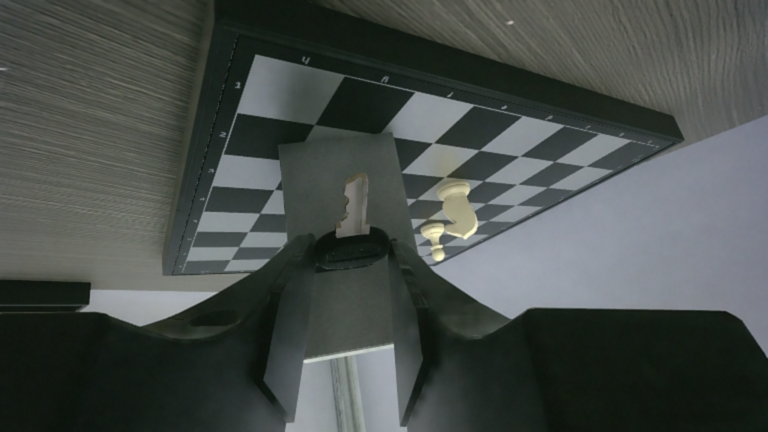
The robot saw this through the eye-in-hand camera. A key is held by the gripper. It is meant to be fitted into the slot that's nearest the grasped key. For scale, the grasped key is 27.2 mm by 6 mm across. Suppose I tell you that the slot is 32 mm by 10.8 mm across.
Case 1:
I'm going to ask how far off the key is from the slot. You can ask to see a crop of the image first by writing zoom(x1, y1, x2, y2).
zoom(230, 150, 430, 350)
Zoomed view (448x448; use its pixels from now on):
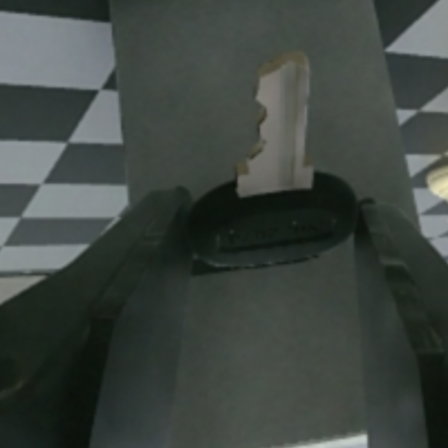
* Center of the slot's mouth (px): (250, 241)
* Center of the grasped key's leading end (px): (273, 251)
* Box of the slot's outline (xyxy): [168, 205, 333, 279]
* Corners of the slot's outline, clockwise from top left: (168, 227), (324, 205), (333, 255), (174, 279)
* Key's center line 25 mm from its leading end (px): (274, 195)
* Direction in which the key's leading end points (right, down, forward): [-0.08, 0.43, 0.90]
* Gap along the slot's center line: 26.9 mm
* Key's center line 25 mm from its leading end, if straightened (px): (272, 207)
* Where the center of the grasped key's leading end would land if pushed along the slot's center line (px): (273, 286)
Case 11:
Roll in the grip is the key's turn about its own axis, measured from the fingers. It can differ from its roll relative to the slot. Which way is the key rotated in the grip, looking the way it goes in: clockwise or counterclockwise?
counterclockwise
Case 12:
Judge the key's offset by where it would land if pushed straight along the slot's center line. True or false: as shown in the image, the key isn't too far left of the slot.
True
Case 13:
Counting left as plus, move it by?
4.9 mm
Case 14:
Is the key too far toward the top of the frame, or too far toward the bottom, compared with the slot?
Too far toward the bottom
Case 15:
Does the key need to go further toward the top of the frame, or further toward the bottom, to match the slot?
Further toward the top
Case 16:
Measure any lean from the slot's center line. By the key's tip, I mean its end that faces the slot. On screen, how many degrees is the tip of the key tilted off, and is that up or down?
4°, down
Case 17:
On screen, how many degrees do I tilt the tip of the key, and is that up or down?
4°, up
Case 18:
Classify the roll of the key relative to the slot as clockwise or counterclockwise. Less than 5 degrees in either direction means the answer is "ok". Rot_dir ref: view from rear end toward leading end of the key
ok
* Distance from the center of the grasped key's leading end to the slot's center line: 10.4 mm
